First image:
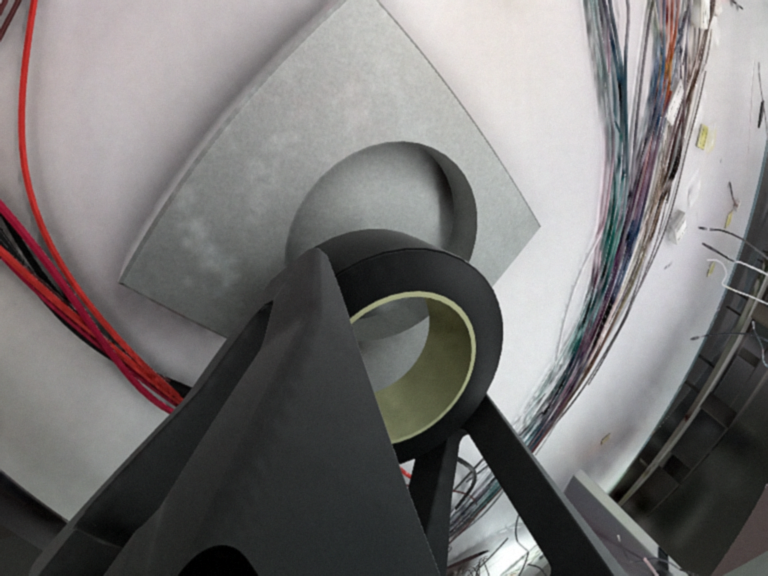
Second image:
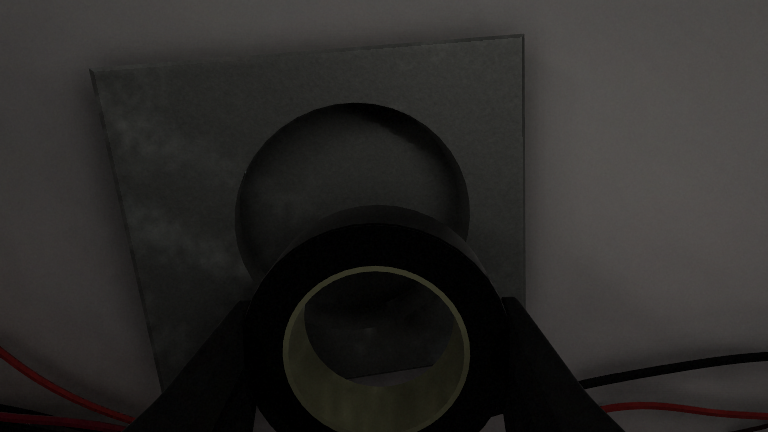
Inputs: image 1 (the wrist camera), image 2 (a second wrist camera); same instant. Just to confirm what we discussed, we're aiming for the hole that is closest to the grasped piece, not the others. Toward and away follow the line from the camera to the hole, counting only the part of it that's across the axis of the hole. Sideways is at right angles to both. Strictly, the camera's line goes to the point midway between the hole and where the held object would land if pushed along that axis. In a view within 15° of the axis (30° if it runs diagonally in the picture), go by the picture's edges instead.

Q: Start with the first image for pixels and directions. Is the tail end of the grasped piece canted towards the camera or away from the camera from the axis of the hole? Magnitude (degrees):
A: towards, 10 degrees

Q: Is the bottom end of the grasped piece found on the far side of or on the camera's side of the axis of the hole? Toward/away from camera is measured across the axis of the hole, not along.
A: far side

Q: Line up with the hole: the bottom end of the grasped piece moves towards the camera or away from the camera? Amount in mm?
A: towards, 5.6 mm

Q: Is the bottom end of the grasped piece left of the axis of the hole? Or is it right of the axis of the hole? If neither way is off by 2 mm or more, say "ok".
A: left

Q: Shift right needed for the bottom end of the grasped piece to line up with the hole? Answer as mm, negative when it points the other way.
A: 20.8
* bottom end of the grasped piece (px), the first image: [367, 336]
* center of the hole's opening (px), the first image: [392, 250]
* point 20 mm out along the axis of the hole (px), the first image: [431, 283]
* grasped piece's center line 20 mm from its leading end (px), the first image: [400, 374]
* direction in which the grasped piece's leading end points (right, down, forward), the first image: [-0.40, -0.32, 0.86]
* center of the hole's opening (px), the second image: [356, 222]
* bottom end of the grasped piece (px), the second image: [378, 317]
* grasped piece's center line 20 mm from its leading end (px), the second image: [376, 354]
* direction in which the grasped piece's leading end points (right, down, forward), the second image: [0.02, -0.20, 0.98]
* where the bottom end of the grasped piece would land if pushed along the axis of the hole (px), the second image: [372, 297]
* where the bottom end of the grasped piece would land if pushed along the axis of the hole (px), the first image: [349, 312]
